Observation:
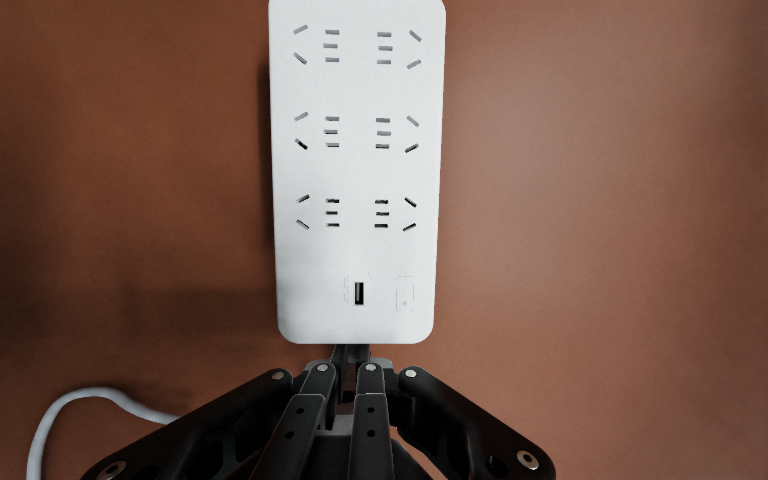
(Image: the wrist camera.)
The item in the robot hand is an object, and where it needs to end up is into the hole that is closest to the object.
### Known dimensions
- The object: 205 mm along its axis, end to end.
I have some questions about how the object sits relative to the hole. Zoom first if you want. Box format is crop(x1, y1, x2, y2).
crop(320, 300, 440, 420)
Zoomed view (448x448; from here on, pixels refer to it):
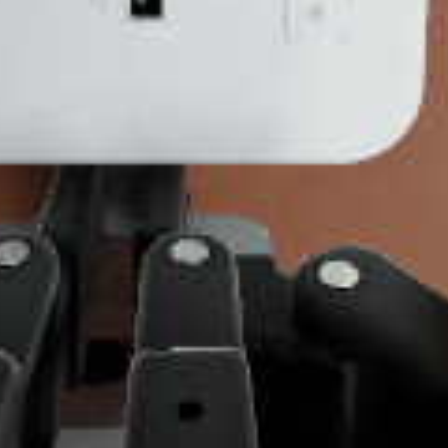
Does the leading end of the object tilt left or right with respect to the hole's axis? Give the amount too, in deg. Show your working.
Leading end at (126, 221)
30 mm back along its center line: (127, 52)
If it were straight, that would be at (130, 51)
The difference has a component of 3.1 px left
At about 6.08 px/mm, that's 3.1 / 6.08 = 0.5 mm
Its tail end leans asin(0.5 / 30) = 1° that way, so its leading end points right
Final answer: right, 1°
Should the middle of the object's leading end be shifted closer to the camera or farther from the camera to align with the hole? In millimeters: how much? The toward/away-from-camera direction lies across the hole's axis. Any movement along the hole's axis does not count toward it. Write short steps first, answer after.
Leading end at (126, 221), hole at (96, 360)
Gap along the axis ≈ 21.3 mm
Pushed straight in, it lands at (123, 338)
Its miss has a component of 20.3 px farther from the camera
Scale that way ≈ 4.48 px/mm
Offset = 20.3 / 4.48 = 4.5 mm
Final answer: closer, 4.5 mm
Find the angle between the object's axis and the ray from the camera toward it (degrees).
56°
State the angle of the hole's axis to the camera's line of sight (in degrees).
50°
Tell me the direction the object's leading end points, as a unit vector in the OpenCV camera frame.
[-0.02, 0.99, 0.11]
